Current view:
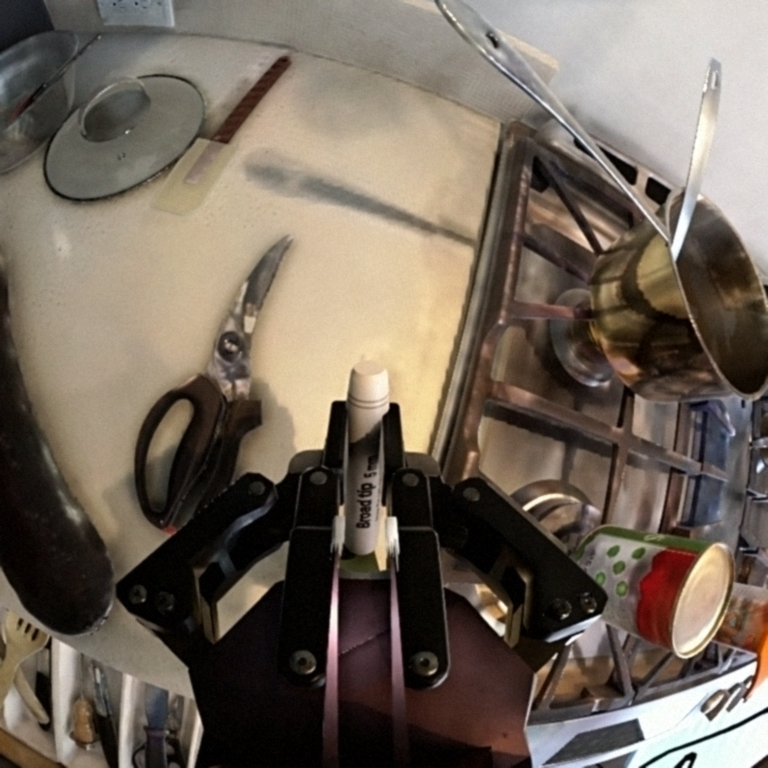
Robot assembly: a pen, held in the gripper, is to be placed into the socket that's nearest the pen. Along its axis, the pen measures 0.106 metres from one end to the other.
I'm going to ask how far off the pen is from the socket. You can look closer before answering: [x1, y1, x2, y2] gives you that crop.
[270, 430, 440, 600]
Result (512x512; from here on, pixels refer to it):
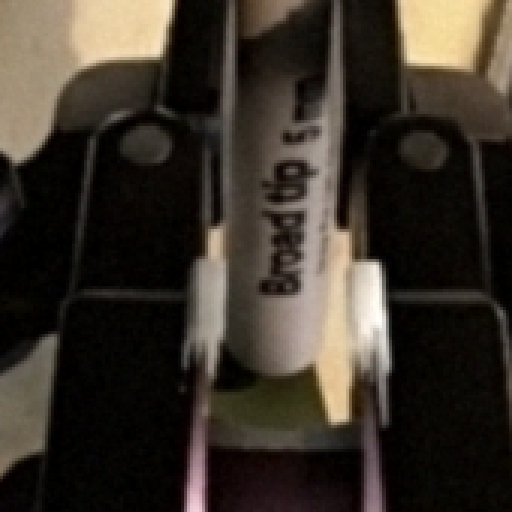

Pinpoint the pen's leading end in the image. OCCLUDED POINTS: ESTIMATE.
[274, 334]

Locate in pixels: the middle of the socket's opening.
[209, 357]

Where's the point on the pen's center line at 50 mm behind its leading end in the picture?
[282, 143]

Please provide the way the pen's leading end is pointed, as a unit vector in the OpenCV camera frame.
[-0.06, 0.84, 0.53]

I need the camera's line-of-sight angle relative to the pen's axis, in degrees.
34.7°

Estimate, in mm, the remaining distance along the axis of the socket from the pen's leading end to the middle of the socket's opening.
7.0 mm

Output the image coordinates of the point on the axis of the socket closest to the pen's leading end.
[221, 326]

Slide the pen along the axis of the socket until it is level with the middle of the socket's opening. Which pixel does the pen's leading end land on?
[262, 364]

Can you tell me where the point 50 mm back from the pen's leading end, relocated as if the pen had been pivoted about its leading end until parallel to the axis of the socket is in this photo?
[370, 91]

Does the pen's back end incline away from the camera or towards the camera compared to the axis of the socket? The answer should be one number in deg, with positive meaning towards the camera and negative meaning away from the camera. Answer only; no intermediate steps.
24.2

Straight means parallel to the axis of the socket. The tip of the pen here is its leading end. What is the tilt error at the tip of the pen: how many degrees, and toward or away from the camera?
24.2° away from the camera

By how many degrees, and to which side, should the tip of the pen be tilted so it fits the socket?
11.5° to the left

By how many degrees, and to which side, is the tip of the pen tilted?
11.5° to the right

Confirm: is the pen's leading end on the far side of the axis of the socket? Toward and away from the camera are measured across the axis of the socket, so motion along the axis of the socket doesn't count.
Yes

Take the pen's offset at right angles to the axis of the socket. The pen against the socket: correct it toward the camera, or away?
toward the camera
